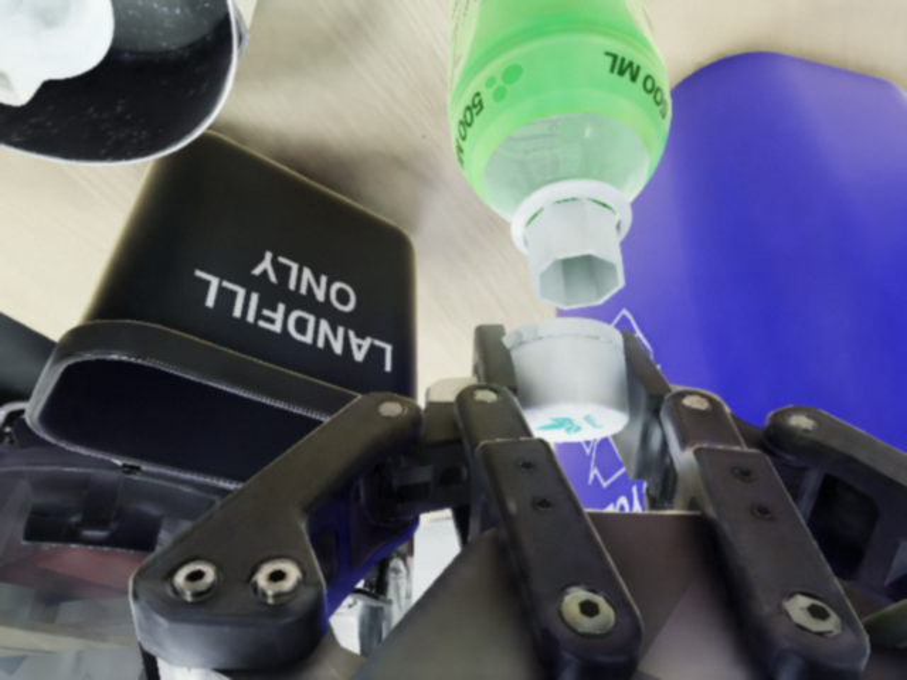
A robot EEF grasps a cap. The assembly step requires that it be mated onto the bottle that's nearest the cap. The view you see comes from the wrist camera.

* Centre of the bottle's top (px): (577, 281)
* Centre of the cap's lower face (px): (560, 343)
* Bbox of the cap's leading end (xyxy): [499, 316, 622, 366]
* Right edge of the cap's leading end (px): (622, 339)
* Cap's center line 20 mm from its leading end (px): (564, 422)
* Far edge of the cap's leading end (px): (563, 366)
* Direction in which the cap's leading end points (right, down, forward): [0.01, -0.91, 0.42]
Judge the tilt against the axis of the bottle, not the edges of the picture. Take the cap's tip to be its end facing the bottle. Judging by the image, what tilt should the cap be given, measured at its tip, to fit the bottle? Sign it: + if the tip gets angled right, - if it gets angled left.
-2°
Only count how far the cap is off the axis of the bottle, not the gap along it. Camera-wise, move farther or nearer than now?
Nearer
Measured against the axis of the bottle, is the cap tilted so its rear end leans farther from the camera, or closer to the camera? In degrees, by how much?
Farther, 8°
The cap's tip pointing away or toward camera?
toward
